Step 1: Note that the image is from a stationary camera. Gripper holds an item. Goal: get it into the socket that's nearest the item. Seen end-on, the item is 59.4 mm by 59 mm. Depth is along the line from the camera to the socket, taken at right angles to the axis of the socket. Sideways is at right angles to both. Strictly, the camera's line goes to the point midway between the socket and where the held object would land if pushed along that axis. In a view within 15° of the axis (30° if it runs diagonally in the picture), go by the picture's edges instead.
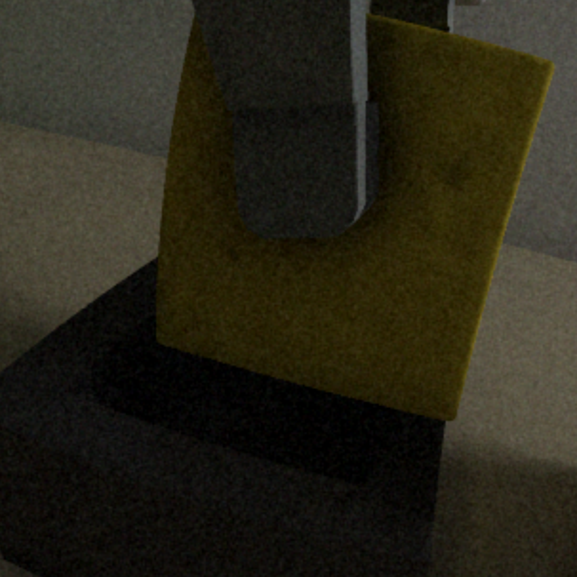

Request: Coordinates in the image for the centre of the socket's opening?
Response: (256, 360)

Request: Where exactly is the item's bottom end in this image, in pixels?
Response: (336, 321)

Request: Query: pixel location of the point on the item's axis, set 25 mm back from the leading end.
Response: (356, 212)

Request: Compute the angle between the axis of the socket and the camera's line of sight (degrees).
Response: 59

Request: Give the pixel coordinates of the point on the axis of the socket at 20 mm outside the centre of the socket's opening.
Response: (266, 274)

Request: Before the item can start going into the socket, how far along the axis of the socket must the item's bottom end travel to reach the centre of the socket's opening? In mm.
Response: 9.5 mm

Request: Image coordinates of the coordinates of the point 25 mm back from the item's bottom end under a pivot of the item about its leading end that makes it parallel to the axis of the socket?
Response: (358, 213)

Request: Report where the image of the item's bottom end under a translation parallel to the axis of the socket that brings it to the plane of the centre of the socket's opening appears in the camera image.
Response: (330, 359)

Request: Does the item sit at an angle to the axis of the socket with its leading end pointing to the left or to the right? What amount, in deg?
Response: 1 degree right

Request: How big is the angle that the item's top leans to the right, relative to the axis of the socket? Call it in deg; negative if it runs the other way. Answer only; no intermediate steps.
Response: -1

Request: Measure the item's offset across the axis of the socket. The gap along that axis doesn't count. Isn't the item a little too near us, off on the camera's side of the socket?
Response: No

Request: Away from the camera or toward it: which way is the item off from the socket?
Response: away

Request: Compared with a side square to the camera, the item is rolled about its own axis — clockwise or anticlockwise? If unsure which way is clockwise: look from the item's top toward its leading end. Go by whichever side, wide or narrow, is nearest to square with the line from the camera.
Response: clockwise

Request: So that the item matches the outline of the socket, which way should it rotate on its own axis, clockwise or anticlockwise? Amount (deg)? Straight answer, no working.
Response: 1 degree anticlockwise

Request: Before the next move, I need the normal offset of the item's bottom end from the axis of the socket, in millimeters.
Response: 17.6
